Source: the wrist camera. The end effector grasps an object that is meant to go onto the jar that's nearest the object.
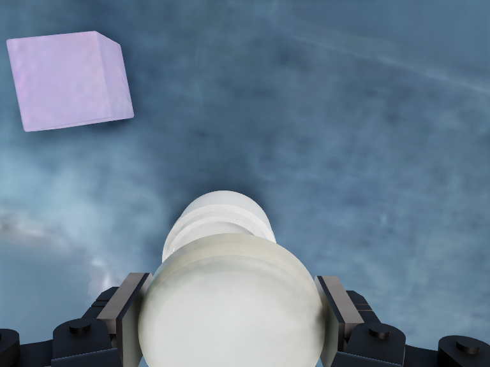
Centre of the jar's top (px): (219, 270)
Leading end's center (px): (232, 313)
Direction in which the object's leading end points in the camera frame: [0.00, -0.28, 0.96]
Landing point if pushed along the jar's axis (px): (234, 270)
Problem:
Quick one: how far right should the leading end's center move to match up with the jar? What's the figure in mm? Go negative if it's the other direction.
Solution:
-6
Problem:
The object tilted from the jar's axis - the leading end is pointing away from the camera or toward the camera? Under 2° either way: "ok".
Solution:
Toward
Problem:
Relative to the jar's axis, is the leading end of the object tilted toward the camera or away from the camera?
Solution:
Toward
